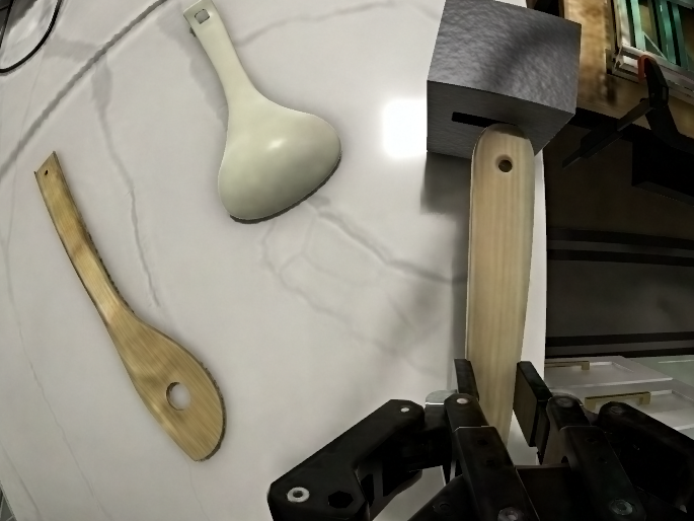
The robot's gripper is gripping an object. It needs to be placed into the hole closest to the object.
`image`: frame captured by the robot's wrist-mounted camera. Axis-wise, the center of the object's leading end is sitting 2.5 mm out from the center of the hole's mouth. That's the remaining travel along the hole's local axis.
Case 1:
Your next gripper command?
Swing the object's back end 6 degrees to the left, pivoting on its leading end. Shift the object 9.4 mm to the left and 6.1 mm away from the viewer. Then push it straight in.
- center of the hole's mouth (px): (484, 122)
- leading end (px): (504, 125)
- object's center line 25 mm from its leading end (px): (502, 176)
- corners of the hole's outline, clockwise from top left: (452, 111), (519, 125), (513, 134), (450, 120)
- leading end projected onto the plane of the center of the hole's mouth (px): (505, 120)
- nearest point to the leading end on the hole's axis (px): (483, 127)
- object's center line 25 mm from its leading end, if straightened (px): (496, 175)
